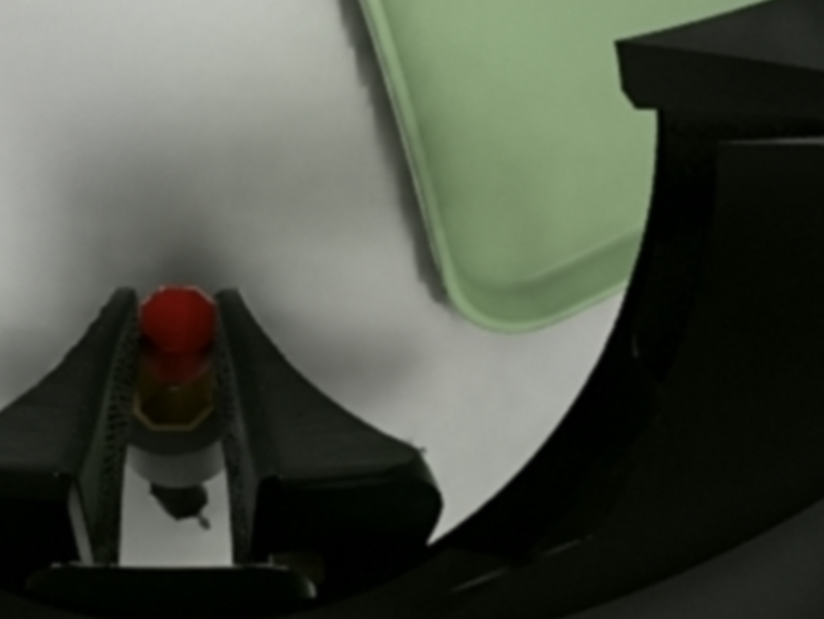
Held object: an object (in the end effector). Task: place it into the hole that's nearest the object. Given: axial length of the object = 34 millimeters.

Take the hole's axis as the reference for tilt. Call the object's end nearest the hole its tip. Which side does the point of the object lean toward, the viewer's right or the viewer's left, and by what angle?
The viewer's left, 5.7°
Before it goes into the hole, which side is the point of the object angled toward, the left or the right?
It's angled toward the left.
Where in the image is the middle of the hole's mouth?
x=171, y=388
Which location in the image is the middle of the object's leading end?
x=173, y=387
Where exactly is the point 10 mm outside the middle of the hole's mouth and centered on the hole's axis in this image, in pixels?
x=169, y=371
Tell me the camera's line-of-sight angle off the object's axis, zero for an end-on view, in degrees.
25.4°
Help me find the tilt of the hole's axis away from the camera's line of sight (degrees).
25.8°
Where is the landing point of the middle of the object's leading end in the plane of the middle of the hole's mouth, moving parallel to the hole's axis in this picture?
x=173, y=390
